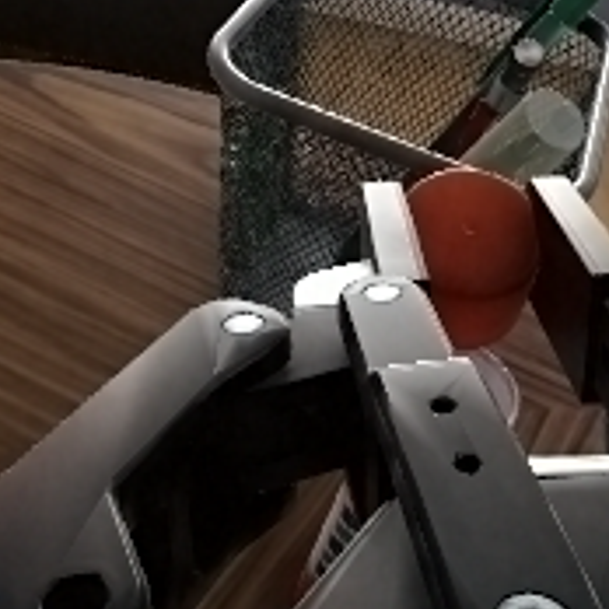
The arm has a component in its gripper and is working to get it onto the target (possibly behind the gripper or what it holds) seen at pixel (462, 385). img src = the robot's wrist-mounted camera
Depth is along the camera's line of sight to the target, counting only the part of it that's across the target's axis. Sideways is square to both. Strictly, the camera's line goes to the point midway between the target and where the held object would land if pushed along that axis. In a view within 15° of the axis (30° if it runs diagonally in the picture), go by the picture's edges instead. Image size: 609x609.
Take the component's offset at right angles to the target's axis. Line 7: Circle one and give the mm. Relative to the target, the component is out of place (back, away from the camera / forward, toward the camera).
Back, away from the camera, 4 mm

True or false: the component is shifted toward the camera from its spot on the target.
False

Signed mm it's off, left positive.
10 mm

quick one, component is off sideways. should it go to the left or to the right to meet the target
to the right

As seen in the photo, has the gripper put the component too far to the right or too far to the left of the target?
It has put it too far to the left.

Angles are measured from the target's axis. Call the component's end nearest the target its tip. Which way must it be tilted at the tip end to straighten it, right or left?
left

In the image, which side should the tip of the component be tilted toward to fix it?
Left

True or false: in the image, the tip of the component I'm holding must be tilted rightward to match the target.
False

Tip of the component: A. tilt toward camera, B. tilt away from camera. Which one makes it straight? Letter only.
A
